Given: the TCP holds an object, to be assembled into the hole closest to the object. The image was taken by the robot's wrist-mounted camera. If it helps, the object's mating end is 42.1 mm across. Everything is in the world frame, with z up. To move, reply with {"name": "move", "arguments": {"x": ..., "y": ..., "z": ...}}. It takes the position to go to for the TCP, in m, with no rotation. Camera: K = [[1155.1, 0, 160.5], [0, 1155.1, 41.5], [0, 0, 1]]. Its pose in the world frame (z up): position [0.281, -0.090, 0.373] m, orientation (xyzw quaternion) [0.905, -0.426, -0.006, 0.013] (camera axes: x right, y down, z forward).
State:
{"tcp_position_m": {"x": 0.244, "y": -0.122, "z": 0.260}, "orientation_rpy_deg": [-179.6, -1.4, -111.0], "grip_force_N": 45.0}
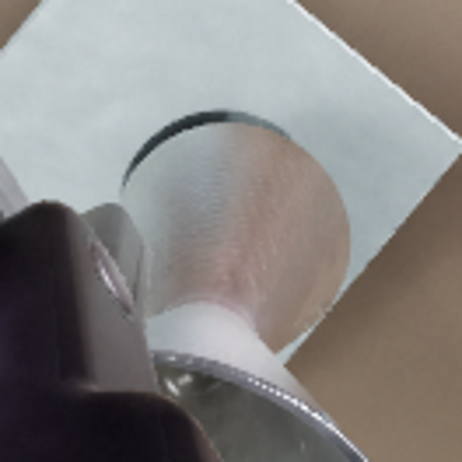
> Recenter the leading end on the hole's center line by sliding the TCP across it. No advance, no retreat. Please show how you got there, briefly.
Now at {"x": 0.244, "y": -0.122, "z": 0.260}
Move by {"x": -0.001, "y": -0.001, "z": 0.000}
x: 0.244 - 0.001 = 0.243
y: -0.122 - 0.001 = -0.123
z: 0.260 + 0.000 = 0.260
=> {"name": "move", "arguments": {"x": 0.243, "y": -0.123, "z": 0.260}}
